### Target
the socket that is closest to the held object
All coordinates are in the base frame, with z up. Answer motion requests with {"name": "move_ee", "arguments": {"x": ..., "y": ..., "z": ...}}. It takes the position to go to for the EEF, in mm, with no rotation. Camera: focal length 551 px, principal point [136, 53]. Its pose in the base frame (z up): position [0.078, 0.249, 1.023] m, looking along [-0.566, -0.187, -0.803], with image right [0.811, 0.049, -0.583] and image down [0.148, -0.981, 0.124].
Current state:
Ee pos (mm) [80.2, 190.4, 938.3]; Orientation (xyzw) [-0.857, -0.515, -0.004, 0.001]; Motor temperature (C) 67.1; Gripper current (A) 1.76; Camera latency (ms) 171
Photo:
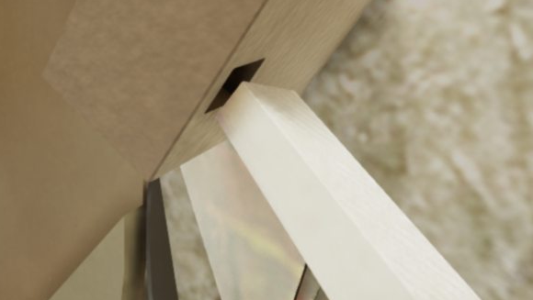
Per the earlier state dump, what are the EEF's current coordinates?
[80.2, 190.4, 938.3]

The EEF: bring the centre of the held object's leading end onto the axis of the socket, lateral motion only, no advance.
{"name": "move_ee", "arguments": {"x": 80.4, "y": 190.7, "z": 938.2}}
